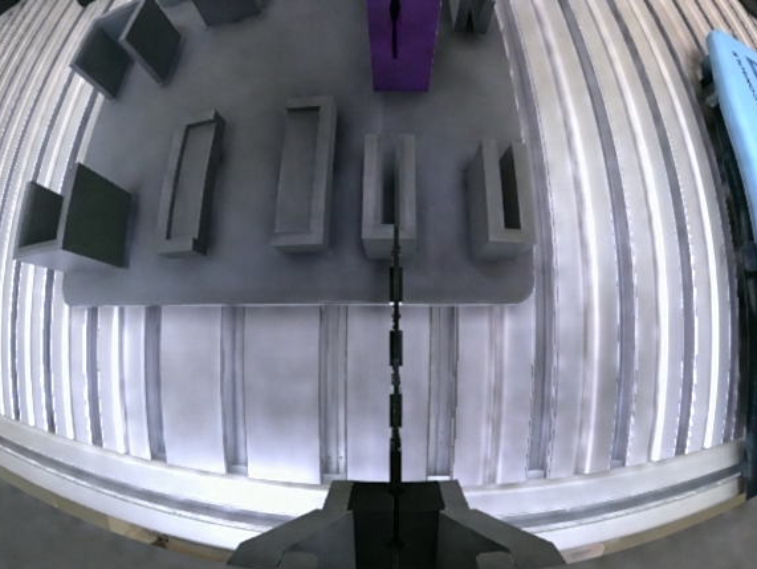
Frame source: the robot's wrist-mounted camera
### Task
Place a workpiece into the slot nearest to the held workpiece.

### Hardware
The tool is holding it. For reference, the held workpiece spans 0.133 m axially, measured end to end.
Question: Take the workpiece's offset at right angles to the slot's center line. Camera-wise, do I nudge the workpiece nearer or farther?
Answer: nearer
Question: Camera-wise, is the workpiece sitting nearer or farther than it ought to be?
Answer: farther
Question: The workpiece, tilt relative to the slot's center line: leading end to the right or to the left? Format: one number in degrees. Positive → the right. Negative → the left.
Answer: 0
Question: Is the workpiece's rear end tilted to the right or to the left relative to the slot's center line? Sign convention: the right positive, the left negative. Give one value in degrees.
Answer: 0
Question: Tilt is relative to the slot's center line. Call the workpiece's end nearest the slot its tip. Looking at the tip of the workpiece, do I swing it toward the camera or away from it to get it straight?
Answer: Away
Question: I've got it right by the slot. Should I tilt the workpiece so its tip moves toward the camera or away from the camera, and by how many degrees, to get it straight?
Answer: Tip away from the camera, 2°
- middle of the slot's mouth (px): [394, 30]
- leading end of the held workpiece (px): [395, 239]
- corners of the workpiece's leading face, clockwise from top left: [393, 223], [398, 223], [397, 250], [393, 250]
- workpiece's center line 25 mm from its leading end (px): [396, 338]
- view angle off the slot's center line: 42°
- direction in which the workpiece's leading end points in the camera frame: [-0.01, -1.00, 0.02]
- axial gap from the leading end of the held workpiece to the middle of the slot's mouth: 72.9 mm
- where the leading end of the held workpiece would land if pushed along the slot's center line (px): [394, 35]
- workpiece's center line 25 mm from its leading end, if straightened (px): [396, 338]
